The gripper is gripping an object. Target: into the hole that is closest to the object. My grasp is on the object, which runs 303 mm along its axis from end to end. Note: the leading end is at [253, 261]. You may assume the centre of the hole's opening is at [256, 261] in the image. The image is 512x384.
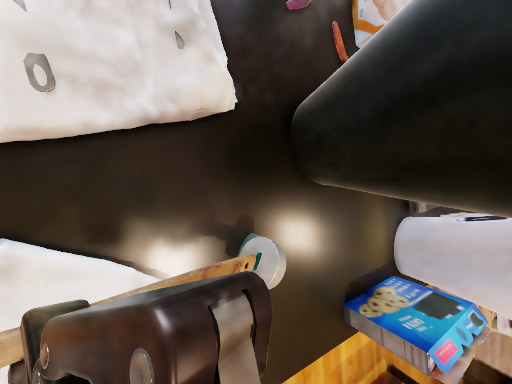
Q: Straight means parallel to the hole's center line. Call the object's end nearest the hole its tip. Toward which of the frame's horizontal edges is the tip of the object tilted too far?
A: Toward the top edge
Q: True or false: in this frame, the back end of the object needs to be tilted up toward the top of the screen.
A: True
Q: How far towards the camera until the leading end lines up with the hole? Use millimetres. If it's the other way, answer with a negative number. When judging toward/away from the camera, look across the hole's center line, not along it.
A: 3.6
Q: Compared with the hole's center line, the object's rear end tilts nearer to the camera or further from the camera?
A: Nearer
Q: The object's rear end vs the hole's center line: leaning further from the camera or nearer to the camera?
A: Nearer
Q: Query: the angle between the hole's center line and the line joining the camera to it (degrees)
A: 35.9
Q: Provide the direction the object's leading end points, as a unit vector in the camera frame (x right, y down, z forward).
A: [0.48, 0.12, 0.87]
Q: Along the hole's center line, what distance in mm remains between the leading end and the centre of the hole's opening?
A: 1.9 mm
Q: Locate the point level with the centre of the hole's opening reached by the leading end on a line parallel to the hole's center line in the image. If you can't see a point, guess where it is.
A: [254, 261]
